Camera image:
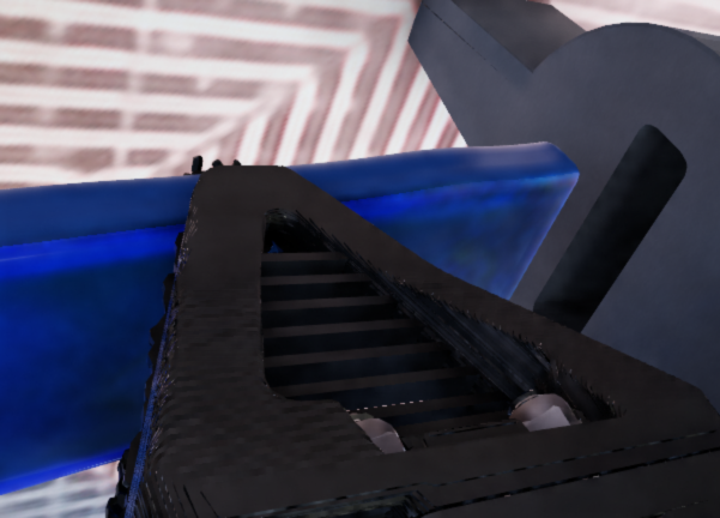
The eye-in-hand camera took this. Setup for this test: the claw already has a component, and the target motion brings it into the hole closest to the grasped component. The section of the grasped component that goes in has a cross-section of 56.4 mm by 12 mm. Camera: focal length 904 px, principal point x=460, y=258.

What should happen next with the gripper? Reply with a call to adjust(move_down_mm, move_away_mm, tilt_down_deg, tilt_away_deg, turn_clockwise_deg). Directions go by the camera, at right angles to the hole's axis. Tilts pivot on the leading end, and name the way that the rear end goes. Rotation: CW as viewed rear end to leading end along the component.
adjust(-0.9, -2.8, -7, 7, 0)
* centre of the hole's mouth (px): x=602, y=245
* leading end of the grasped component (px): x=515, y=251
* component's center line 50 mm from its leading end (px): x=329, y=289
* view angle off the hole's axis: 45°
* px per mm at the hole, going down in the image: 4.3
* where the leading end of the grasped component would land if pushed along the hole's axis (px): x=594, y=249
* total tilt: 10°
